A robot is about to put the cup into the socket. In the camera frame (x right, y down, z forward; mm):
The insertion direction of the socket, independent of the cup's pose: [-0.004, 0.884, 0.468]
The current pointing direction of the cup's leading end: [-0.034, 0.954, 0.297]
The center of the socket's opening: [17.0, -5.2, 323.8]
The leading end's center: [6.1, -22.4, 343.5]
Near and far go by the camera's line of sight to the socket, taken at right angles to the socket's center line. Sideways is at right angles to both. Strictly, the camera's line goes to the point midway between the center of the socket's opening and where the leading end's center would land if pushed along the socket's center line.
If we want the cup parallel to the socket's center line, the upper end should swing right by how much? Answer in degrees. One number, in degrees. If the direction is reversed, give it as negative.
-1
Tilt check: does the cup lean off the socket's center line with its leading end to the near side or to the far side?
near side
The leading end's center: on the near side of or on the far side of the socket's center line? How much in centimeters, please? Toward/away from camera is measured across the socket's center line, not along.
far side, 2.50 cm
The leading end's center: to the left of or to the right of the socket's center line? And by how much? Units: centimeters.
left, 1.20 cm
